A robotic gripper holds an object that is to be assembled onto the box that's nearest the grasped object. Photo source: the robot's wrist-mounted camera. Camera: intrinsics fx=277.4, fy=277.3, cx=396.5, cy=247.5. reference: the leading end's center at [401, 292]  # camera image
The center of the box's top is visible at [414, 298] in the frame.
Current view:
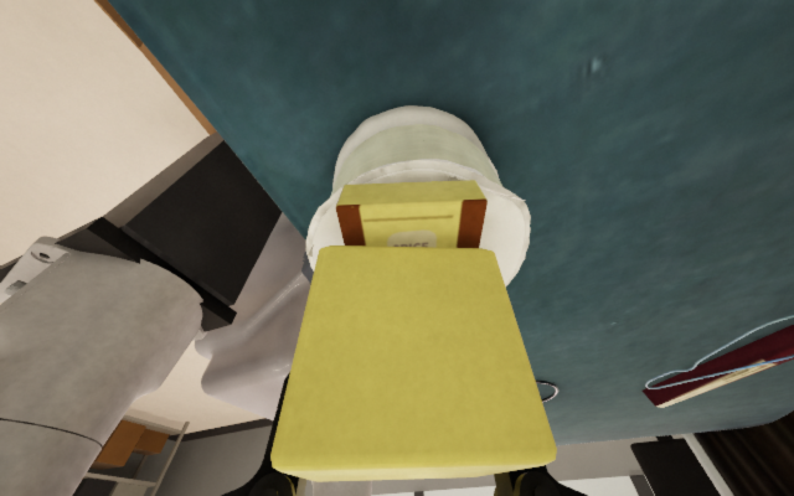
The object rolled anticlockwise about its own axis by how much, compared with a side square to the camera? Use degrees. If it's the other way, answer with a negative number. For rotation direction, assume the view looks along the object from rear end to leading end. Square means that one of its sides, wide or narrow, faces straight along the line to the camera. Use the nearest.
-6
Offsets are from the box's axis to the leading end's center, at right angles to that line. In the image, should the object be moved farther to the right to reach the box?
Yes
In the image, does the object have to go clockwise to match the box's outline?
No.
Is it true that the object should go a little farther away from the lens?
Yes
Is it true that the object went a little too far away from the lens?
No
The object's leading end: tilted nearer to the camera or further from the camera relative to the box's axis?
nearer
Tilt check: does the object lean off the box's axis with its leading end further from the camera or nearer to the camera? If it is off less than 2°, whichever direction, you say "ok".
nearer
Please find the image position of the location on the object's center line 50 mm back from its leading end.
[405, 404]
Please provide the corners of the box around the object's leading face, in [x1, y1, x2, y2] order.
[321, 241, 491, 326]
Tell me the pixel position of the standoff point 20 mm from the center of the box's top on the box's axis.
[416, 331]
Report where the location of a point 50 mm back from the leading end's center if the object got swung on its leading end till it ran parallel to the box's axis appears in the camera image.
[403, 400]
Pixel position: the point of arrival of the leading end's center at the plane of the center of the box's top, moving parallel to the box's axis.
[401, 285]
